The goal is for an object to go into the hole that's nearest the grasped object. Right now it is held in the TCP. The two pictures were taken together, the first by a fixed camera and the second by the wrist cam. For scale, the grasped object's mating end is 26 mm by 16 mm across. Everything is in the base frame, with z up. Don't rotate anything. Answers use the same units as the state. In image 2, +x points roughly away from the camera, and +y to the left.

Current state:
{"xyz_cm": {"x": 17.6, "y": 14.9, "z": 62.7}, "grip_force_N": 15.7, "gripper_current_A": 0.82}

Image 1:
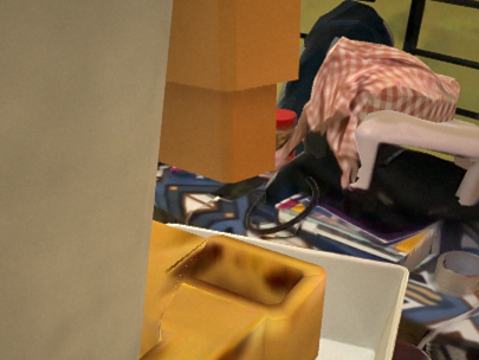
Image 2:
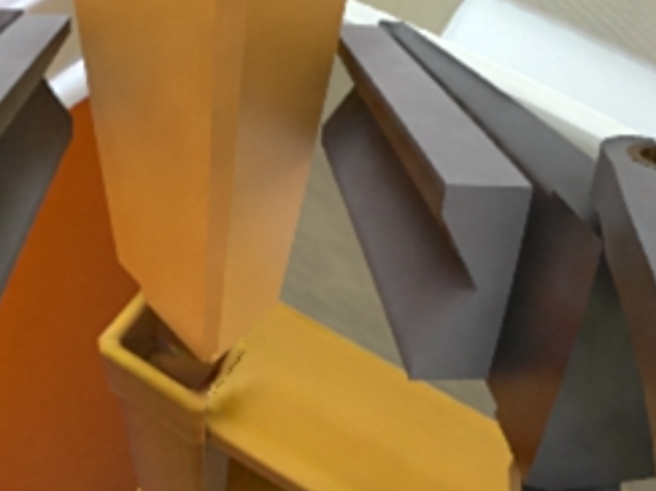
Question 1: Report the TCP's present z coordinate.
62.7
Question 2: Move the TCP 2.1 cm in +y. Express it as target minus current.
{"x": 0.0, "y": 2.1, "z": 0.0}
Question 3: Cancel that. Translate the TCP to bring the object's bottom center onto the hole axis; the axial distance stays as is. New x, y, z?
{"x": 18.1, "y": 15.5, "z": 62.7}
